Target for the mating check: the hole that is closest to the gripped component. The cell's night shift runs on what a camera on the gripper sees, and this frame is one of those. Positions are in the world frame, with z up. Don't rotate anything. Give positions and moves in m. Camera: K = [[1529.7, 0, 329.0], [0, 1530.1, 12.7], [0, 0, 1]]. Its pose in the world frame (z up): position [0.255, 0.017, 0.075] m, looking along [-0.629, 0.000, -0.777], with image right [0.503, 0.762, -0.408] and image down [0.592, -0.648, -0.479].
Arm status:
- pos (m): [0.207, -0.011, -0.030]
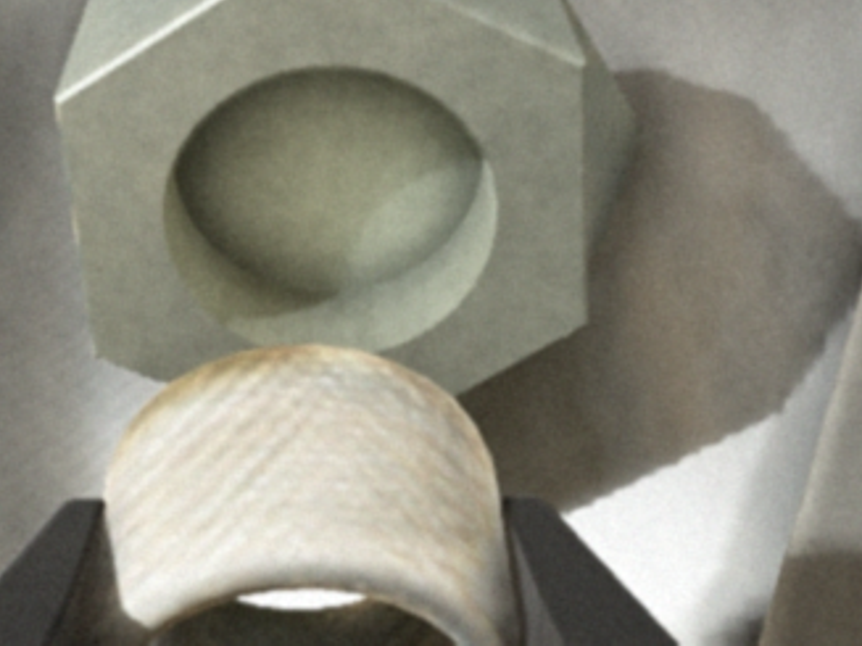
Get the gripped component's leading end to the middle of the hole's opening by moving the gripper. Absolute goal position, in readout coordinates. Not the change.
[0.178, 0.001, -0.048]
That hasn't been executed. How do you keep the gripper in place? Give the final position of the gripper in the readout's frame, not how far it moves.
[0.207, -0.011, -0.030]
